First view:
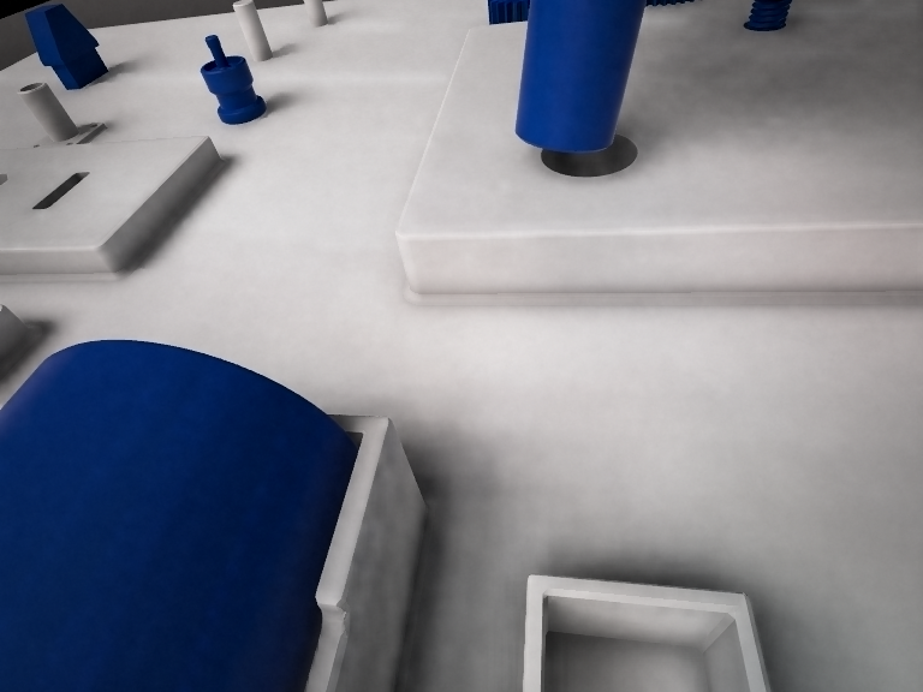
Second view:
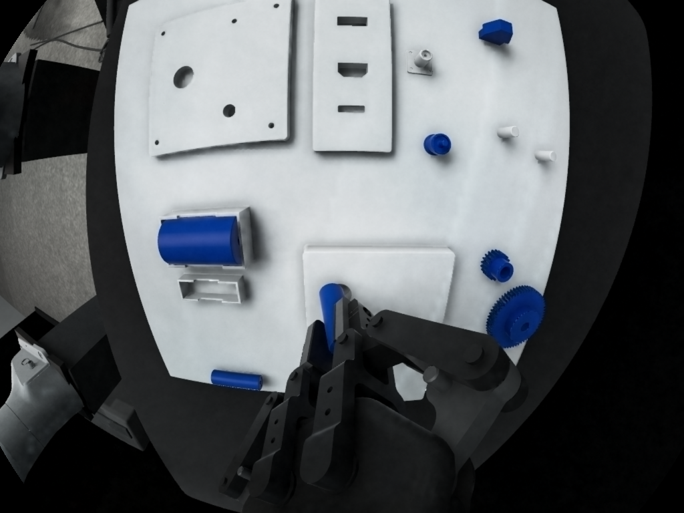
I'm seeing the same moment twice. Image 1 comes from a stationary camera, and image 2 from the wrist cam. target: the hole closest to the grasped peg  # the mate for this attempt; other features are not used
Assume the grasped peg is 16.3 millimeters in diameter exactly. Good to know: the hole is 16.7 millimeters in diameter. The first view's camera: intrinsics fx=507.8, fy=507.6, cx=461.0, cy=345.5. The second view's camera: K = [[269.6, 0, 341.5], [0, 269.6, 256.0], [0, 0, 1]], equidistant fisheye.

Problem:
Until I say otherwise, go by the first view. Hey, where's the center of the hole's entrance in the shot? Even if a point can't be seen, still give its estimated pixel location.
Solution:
(588,152)

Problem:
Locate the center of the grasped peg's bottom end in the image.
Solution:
(562,137)

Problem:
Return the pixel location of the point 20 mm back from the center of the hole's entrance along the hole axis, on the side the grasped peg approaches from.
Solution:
(596,27)

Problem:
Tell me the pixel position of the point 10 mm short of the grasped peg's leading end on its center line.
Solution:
(574,71)

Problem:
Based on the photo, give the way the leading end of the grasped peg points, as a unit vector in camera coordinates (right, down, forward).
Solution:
[-0.06, 0.78, 0.62]

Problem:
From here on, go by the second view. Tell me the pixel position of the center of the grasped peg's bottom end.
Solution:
(331,292)

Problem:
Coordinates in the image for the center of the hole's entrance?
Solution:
(339,294)

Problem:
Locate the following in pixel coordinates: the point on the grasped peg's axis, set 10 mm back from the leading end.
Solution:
(333,302)

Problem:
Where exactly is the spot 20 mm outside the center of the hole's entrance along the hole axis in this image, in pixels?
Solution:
(339,309)

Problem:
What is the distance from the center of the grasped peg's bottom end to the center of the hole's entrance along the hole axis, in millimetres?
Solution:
6 mm

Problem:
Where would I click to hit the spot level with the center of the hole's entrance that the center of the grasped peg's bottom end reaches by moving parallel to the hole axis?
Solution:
(331,288)

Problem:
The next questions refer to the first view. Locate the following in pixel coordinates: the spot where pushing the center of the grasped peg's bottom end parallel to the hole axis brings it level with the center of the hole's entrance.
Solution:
(562,169)

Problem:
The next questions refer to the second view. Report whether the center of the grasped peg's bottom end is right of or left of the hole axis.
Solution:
Left

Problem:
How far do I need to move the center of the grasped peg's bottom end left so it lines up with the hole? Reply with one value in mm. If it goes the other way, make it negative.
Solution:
-6

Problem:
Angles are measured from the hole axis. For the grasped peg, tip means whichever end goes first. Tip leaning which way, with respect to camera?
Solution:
Toward the camera.

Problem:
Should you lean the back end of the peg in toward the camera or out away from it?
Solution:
toward

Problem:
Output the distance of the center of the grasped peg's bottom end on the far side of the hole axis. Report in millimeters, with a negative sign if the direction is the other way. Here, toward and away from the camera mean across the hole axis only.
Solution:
-4

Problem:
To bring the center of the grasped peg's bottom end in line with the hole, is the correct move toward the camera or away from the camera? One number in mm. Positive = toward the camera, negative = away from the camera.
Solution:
-4

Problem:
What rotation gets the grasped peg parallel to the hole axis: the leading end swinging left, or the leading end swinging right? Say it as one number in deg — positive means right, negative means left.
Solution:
10

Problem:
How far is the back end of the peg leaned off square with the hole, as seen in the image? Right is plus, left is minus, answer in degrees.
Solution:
10°

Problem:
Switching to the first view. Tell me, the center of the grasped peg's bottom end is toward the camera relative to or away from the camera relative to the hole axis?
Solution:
Toward

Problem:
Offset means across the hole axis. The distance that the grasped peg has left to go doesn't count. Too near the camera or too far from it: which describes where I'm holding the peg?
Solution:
Too near the camera.
